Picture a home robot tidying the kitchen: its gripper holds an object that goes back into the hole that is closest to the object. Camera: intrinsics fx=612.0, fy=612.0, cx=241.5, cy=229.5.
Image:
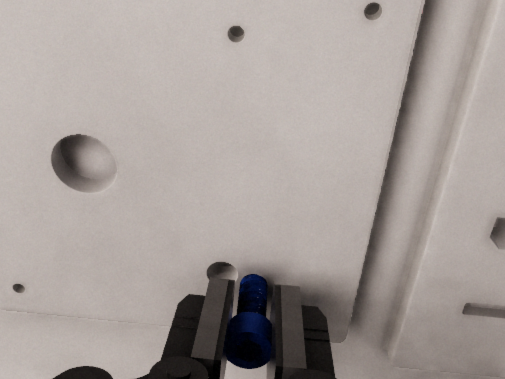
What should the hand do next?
Tilt the object's tail end 4 degrees to the far side, pivoting on its leading end. Move the object 9.4 mm left and 1.1 mm to the near side. Then slide it straight in.

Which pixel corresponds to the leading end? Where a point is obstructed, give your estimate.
[253, 284]

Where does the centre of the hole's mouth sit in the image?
[222, 274]

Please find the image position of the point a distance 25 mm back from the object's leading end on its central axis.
[249, 342]

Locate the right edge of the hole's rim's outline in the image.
[237, 276]

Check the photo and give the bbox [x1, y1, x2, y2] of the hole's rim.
[207, 262, 237, 285]

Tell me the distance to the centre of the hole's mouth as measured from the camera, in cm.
17.8 cm

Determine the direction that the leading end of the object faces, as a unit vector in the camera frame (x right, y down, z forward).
[0.07, -0.52, 0.85]

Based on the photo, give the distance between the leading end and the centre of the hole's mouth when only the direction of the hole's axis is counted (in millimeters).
1.5 mm

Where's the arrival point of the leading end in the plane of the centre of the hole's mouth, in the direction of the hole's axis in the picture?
[254, 280]

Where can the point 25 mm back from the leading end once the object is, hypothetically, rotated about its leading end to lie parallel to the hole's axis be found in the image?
[248, 347]
